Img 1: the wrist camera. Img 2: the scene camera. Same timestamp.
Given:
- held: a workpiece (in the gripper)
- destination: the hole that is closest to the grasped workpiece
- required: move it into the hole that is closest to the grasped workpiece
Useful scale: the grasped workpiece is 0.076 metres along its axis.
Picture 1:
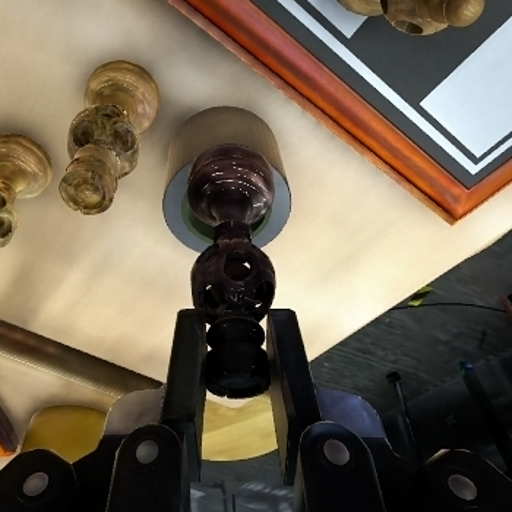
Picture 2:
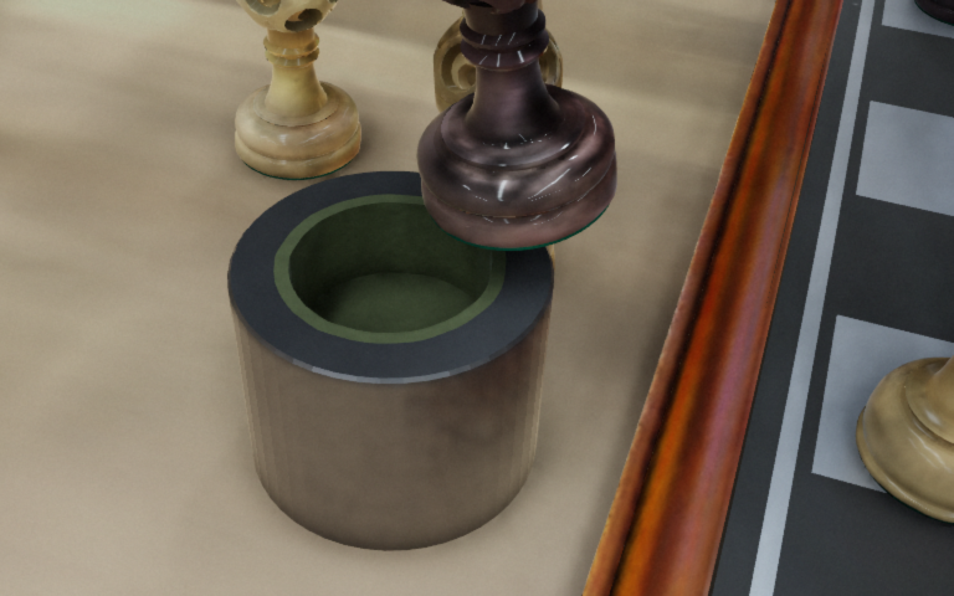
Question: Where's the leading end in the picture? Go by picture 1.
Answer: [230, 179]
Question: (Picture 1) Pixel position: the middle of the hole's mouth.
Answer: [226, 210]
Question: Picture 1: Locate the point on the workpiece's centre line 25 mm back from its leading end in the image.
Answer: [232, 231]
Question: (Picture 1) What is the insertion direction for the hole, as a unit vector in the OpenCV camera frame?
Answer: [0.00, -0.67, 0.74]
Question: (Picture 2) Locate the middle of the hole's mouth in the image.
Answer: [392, 263]
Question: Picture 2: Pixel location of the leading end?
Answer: [521, 189]
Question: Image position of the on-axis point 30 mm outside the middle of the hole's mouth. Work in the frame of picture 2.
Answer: [389, 101]
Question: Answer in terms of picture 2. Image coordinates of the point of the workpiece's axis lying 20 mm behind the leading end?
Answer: [509, 80]
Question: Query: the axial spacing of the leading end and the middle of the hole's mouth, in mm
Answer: 11.1 mm
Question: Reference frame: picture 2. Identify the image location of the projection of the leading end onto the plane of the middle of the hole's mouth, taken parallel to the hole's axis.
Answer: [517, 243]
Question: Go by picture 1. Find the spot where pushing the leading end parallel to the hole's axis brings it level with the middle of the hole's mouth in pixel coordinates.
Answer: [228, 163]
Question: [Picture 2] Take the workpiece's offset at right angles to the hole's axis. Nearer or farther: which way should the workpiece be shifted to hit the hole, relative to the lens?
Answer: Nearer
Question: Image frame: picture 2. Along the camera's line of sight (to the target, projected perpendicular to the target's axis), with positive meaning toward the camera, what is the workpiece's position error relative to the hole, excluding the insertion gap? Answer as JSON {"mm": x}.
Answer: {"mm": -6.0}
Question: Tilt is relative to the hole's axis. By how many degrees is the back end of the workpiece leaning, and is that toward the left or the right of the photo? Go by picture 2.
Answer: 8°, toward the left.
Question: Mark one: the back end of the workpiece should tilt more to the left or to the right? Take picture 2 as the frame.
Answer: right
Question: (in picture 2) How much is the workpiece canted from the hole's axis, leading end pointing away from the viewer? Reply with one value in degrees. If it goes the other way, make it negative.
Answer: 2
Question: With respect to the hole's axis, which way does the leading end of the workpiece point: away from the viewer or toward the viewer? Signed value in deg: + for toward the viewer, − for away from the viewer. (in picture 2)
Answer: -2
